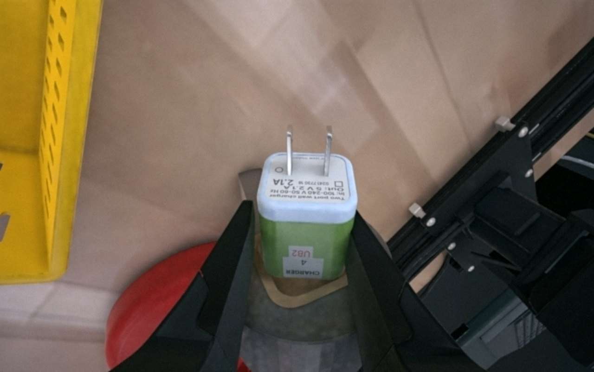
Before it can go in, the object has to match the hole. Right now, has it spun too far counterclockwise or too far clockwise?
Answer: clockwise
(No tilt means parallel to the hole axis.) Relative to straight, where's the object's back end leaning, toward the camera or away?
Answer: It's leaning toward the camera.
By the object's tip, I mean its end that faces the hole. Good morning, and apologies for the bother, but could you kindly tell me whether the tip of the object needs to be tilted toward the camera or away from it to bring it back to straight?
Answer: Toward
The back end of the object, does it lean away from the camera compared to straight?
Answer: No
